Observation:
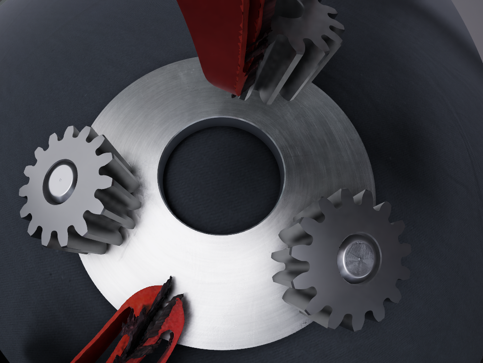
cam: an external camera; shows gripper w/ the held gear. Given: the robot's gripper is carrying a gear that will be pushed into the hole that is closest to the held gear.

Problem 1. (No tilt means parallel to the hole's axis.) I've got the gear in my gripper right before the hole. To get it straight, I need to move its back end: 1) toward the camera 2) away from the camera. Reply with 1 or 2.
2
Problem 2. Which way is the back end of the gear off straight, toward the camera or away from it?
Toward the camera, by 7°.
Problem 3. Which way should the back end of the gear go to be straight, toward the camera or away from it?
Away from the camera, by 7°.
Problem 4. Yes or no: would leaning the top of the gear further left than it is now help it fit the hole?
yes
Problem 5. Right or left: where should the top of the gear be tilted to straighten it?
left
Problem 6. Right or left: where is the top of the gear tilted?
right
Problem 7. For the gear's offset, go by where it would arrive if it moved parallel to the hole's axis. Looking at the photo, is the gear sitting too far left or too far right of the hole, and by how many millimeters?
Too far right, 9.3 mm
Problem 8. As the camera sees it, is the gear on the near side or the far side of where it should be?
the far side
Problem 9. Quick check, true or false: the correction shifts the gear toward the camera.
True
